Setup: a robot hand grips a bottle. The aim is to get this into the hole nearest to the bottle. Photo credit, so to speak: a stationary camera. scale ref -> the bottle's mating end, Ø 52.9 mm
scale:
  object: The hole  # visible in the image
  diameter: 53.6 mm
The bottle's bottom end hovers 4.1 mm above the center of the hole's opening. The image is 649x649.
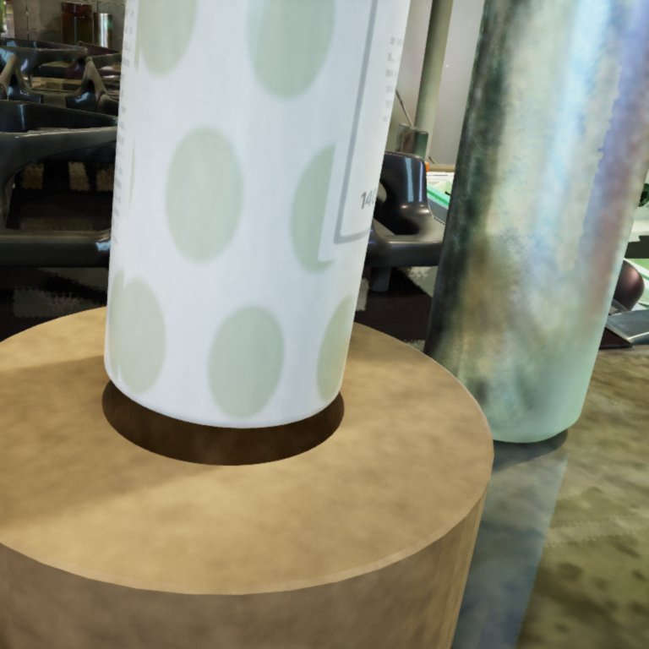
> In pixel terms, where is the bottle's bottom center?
(224, 373)
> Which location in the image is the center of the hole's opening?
(226, 396)
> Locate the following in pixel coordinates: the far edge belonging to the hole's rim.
(228, 345)
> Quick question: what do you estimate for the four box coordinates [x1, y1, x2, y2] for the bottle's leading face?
[105, 328, 337, 433]
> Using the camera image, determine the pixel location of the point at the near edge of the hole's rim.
(222, 465)
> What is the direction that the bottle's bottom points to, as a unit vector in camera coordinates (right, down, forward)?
[-0.16, 0.92, 0.36]
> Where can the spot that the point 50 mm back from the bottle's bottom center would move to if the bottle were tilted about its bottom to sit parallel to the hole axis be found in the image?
(237, 151)
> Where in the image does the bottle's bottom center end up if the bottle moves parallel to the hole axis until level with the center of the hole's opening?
(224, 389)
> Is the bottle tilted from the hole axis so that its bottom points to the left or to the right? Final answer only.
Left
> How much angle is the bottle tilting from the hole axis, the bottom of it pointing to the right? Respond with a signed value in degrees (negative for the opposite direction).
-3
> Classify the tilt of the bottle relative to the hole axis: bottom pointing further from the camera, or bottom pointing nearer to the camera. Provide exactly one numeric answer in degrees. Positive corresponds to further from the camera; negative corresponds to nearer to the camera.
-2
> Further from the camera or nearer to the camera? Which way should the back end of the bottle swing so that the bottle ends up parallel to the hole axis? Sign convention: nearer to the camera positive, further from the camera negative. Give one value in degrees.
+2
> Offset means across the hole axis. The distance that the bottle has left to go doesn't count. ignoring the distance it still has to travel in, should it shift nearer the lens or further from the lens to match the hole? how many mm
nearer the lens, 3.1 mm
